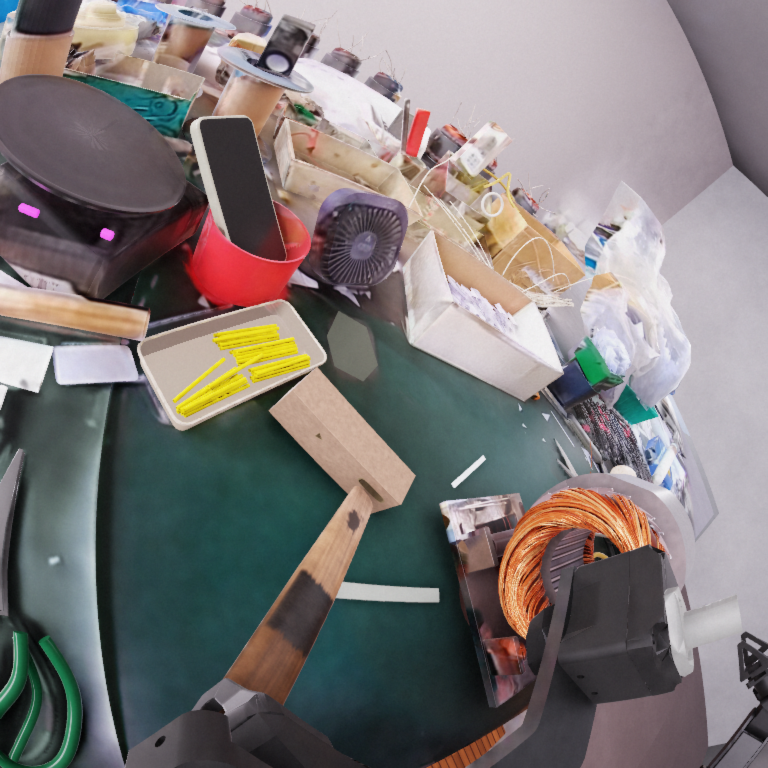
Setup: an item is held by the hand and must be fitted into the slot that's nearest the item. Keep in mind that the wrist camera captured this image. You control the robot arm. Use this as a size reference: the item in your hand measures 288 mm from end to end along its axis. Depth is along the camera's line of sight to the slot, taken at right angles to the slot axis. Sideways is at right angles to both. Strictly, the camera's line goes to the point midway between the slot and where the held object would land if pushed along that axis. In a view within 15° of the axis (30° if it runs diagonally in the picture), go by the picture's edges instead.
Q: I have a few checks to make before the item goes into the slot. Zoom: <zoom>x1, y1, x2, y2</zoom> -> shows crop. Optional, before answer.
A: <zoom>290, 470, 410, 590</zoom>
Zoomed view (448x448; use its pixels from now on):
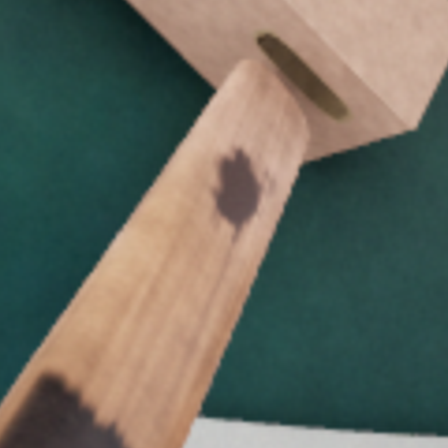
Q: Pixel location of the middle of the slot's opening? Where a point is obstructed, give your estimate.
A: (303, 76)
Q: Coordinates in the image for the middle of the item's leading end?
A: (281, 87)
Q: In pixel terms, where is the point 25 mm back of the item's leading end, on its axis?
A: (247, 150)
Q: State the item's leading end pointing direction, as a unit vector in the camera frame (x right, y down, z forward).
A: [0.21, -0.22, 0.95]
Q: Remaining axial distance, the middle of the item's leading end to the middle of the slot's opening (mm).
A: 3.6 mm
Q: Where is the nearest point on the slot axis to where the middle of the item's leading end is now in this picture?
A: (295, 89)
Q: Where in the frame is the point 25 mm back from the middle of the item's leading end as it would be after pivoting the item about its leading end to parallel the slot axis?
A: (226, 177)
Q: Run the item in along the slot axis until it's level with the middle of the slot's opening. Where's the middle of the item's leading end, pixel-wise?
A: (289, 75)
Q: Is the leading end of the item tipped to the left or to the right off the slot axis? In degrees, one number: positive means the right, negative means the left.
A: -2
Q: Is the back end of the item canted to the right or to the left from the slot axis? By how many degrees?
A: 2° right
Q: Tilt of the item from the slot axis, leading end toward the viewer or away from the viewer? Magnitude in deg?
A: 23° away
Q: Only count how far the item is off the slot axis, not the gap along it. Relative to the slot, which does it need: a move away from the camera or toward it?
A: toward
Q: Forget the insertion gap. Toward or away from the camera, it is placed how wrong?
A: Too far away from the camera
